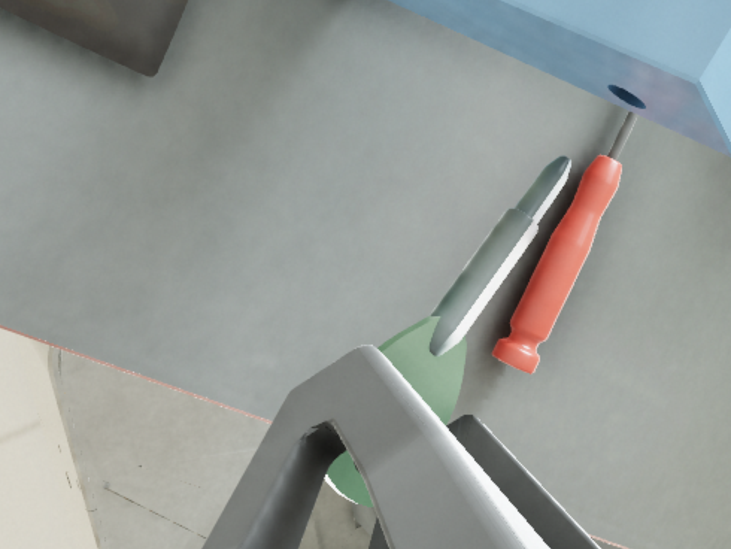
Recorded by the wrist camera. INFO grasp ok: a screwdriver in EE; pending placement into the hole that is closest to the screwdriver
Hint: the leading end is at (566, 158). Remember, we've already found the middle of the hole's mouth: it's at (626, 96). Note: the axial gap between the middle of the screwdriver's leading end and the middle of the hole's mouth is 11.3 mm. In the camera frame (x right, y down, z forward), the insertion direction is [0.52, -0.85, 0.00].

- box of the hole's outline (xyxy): [607, 84, 646, 108]
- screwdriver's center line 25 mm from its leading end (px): (475, 283)
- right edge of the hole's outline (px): (645, 108)
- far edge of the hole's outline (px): (623, 101)
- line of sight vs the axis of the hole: 77 degrees
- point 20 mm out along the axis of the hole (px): (556, 213)
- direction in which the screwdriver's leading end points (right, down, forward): [0.56, -0.77, 0.31]
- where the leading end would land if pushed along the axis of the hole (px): (605, 95)

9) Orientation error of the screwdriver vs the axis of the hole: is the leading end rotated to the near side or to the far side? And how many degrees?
far side, 18 degrees

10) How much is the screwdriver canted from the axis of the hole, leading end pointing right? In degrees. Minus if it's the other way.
+4

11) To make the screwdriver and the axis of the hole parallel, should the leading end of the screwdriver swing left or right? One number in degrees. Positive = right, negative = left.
-4

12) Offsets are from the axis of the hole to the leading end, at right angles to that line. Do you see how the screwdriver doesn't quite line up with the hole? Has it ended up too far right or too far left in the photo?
It's ended up too far left.

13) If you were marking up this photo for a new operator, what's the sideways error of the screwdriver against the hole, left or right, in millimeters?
Left, 2.9 mm

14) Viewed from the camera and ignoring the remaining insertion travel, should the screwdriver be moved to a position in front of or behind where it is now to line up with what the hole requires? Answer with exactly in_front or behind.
in_front
